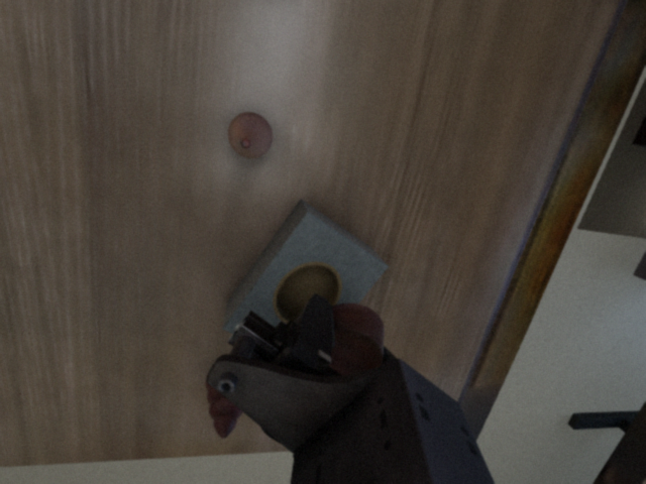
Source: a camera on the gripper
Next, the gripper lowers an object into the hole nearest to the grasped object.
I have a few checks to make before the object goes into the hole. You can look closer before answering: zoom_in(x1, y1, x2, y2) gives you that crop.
zoom_in(230, 230, 390, 390)
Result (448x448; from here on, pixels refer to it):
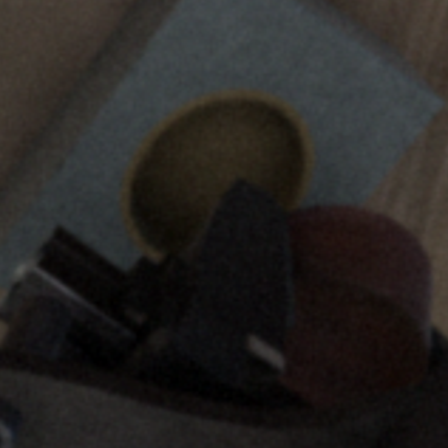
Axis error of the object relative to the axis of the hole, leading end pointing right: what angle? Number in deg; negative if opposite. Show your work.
Leading end at (328, 283)
10 mm back along its center line: (320, 325)
If it were straight, that would be at (343, 319)
The difference has a component of 23.8 px left
At about 5.82 px/mm, that's 23.8 / 5.82 = 4.1 mm
Its back end leans asin(4.1 / 10) = 24° that way, so its leading end points right
Answer: 24
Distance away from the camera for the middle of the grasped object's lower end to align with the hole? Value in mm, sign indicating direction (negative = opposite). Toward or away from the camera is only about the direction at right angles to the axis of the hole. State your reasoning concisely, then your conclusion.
Leading end at (328, 283), hole at (218, 182)
Gap along the axis ≈ 37.6 mm
Pushed straight in, it lands at (285, 180)
Its miss has a component of 21.0 px away from the camera
Scale that way ≈ 3.91 px/mm
Offset = 21.0 / 3.91 = 5.4 mm
Answer: -5.4
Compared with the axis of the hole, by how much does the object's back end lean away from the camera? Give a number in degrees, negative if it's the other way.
2
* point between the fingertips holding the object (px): (318, 296)
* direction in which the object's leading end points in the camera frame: [0.21, -0.49, 0.85]
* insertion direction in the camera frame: [-0.19, -0.35, 0.92]
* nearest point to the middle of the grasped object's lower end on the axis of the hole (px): (248, 287)
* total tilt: 24 degrees
